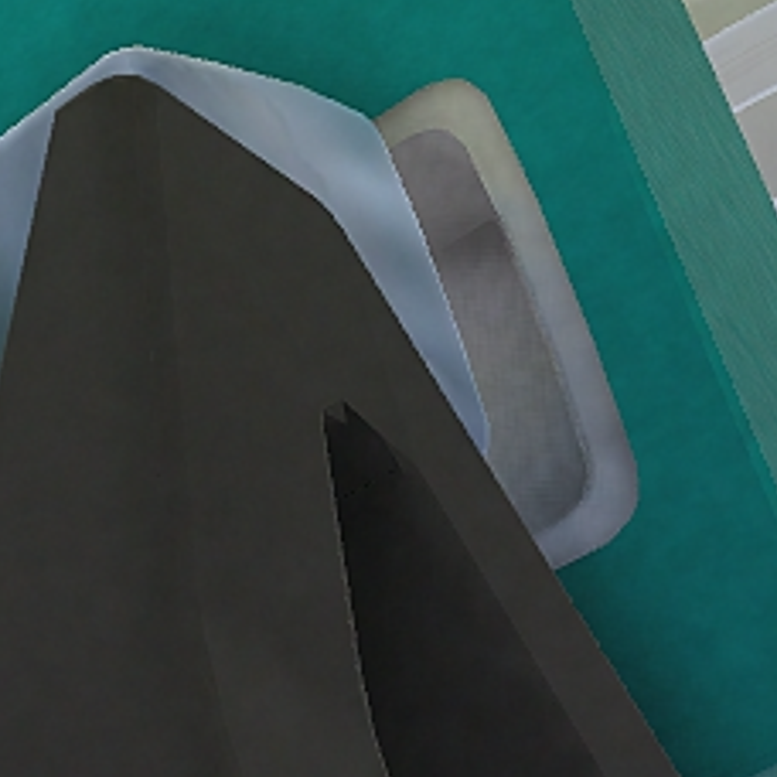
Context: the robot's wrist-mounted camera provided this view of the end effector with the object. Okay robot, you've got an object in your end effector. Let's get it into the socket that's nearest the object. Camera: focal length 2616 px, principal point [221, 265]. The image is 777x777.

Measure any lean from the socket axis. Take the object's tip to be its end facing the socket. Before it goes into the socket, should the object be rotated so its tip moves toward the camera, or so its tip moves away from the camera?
It should be rotated so its tip moves away from the camera.
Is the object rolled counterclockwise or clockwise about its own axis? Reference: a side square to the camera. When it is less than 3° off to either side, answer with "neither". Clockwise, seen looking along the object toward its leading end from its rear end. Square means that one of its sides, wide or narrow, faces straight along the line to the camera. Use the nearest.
counterclockwise
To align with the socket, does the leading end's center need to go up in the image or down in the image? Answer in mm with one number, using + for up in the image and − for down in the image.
-0.6
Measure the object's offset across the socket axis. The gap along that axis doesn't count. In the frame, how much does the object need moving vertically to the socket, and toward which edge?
0.6 mm, toward the bottom edge
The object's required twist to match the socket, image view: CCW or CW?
CCW
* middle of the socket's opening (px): [342, 400]
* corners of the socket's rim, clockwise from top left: [113, 319], [457, 107], [608, 495], [226, 696]
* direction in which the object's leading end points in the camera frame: [0.65, 0.17, 0.74]
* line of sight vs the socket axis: 34°
